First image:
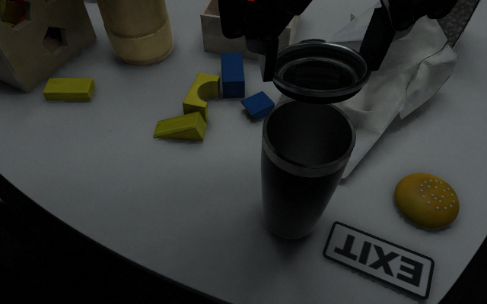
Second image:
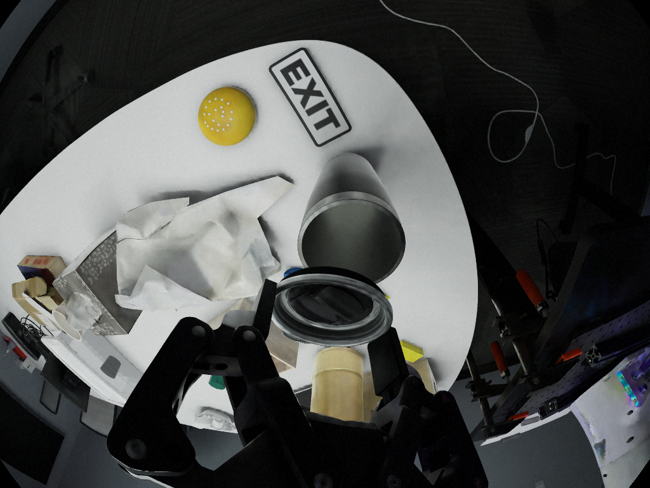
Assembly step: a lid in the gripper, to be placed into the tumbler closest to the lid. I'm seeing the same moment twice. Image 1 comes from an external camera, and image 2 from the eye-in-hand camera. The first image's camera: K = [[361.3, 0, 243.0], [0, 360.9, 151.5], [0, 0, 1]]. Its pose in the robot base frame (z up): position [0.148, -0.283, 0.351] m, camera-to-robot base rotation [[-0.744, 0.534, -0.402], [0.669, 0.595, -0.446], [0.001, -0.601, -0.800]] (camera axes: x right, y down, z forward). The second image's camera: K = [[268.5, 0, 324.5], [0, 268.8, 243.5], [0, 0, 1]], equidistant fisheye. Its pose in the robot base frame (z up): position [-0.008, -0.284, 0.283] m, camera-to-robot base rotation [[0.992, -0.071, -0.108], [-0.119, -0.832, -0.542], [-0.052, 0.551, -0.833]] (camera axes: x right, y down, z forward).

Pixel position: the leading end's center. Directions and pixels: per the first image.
[316, 79]
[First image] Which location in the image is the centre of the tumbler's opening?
[309, 130]
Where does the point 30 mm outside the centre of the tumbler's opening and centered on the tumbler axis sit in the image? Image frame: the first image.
[315, 102]
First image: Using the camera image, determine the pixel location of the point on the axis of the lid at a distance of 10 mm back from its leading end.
[318, 66]
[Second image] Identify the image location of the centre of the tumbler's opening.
[351, 249]
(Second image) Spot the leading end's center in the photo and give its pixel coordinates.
[330, 302]
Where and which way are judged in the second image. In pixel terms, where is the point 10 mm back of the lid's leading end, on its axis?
[328, 317]
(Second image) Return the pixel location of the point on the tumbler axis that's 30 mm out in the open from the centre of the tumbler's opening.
[353, 279]
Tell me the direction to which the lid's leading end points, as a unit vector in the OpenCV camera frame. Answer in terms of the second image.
[0.13, -0.68, 0.72]
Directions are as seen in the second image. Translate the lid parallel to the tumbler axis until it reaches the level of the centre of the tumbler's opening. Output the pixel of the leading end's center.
[332, 264]
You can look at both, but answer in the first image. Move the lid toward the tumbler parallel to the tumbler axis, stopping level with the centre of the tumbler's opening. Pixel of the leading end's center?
[309, 113]
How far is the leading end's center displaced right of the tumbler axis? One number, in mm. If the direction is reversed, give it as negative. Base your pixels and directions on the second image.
-12.8
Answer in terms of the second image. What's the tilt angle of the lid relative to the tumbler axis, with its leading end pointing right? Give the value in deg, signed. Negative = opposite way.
5
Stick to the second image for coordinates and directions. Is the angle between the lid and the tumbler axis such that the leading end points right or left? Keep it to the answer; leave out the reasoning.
Right
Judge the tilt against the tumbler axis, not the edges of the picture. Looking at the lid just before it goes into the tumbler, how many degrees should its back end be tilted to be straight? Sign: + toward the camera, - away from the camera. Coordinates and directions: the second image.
+10°
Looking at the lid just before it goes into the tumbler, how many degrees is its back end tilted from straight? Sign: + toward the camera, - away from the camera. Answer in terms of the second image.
-10°
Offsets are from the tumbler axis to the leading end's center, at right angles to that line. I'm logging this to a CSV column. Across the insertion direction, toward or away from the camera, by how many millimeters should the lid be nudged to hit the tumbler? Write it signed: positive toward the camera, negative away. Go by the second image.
12.8
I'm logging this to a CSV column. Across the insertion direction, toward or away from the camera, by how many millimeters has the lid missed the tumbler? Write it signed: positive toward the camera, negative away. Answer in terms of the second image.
-12.8
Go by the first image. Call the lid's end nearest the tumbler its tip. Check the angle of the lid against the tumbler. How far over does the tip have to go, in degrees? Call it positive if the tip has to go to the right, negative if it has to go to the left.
-5°
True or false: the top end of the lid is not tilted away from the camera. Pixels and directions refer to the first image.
False
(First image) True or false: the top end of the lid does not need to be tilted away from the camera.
True
